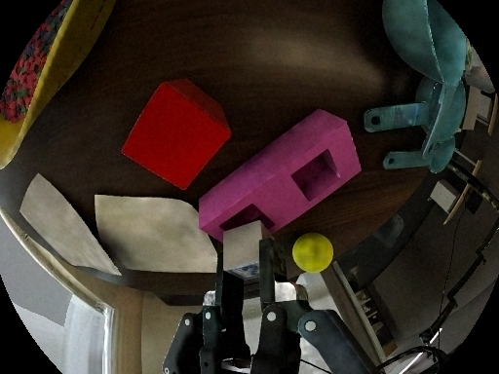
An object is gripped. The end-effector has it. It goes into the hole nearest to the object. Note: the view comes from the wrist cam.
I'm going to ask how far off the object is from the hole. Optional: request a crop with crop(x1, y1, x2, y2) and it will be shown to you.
crop(200, 170, 300, 270)
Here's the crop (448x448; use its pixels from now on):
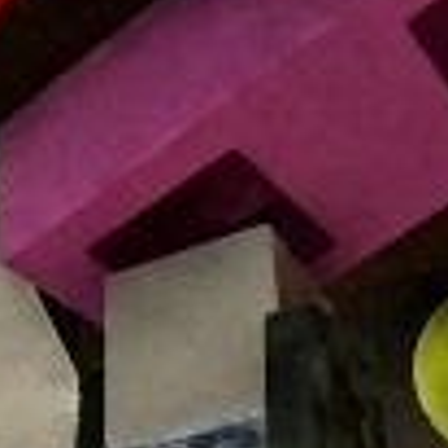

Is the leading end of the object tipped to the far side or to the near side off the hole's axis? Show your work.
If it were straight, the object would be seen about 52° from end-on
It's seen about 59° from end-on
Its tail end leans 59 - 52 = 7° to the far side, so its leading end points to the near side
So: near side

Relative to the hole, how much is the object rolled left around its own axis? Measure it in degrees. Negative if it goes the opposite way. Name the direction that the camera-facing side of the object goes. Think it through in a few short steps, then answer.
Across its leading end, its midline runs from (149, 314) to (302, 264)
Matched to the hole, that would run from (157, 320) to (296, 257)
So it's rolled about 10° right
So: -10

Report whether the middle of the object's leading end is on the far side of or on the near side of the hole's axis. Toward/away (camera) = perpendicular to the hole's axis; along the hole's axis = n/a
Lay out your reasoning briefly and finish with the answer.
Leading end at (223, 290), hole at (216, 249)
Gap along the axis ≈ 3.1 mm
Pushed straight in, it lands at (219, 276)
Its miss has a component of 27.0 px to the far side
Scale that way ≈ 4.08 px/mm
Offset = 27.0 / 4.08 = 6.6 mm
So: far side

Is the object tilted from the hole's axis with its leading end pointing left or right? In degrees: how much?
right, 7°

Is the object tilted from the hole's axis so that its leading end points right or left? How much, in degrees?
right, 7°

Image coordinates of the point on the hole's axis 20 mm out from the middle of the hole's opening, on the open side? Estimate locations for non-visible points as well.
(245, 353)

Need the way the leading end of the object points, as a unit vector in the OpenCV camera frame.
[-0.09, -0.69, 0.72]
